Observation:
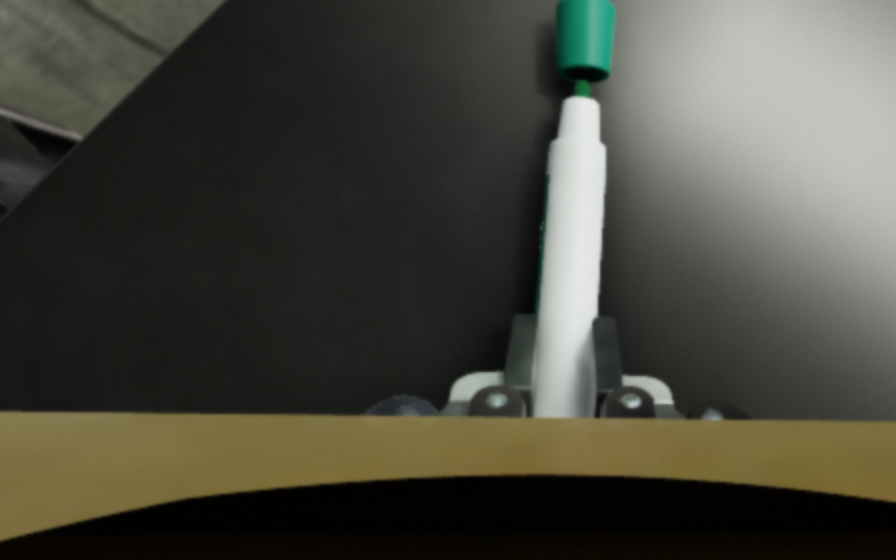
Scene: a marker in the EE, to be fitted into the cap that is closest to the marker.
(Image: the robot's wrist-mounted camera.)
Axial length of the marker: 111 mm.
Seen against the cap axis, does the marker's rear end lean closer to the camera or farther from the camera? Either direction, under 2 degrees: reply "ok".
ok

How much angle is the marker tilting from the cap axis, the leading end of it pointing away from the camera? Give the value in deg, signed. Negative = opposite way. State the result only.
+1

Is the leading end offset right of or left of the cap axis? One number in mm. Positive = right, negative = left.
-0.2

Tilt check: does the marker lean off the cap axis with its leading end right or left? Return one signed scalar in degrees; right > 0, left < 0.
+1

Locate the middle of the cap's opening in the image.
(583, 74)

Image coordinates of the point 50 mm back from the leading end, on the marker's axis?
(571, 239)

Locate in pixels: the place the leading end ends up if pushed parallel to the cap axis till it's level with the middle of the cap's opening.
(583, 74)
